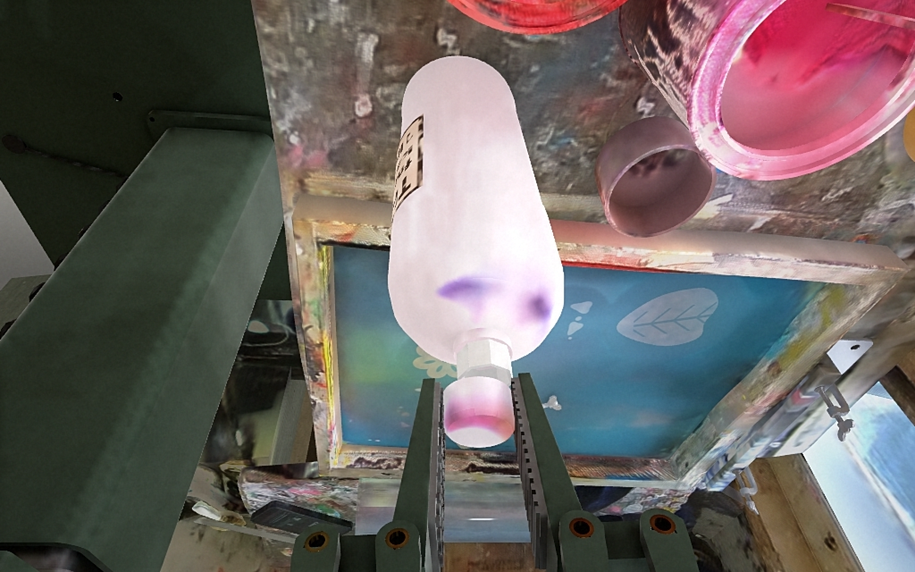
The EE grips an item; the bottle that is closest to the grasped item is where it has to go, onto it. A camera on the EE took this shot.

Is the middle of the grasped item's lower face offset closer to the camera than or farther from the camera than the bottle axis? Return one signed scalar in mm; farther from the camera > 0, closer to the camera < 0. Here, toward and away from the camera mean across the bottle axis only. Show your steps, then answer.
Leading end at (477, 396), bottle at (485, 380)
Gap along the axis ≈ 3.8 mm
Pushed straight on, it lands at (476, 388)
Its miss has a component of 6.9 px farther from the camera
Scale that way ≈ 1.45 px/mm
Offset = 6.9 / 1.45 = 4.8 mm
Answer: 4.8

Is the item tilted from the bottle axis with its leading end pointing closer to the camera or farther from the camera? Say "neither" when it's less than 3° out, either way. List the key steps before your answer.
If it were straight, the item would be seen about 57° from end-on
It's seen about 56° from end-on
Its back end leans 57 - 56 = 1° closer to the camera, so its leading end points farther from the camera
Answer: neither

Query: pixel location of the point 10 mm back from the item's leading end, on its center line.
(478, 418)

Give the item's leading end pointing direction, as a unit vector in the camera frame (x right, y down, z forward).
[-0.03, -0.69, 0.72]
